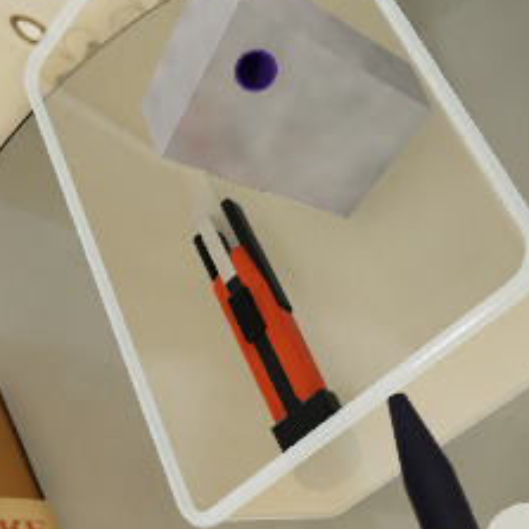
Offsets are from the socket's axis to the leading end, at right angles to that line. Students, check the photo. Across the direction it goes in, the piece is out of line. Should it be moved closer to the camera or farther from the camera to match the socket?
Farther
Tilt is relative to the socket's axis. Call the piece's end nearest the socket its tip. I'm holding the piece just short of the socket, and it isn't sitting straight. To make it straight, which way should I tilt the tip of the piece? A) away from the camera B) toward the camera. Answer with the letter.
B
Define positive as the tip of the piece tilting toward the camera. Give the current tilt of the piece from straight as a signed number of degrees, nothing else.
-5
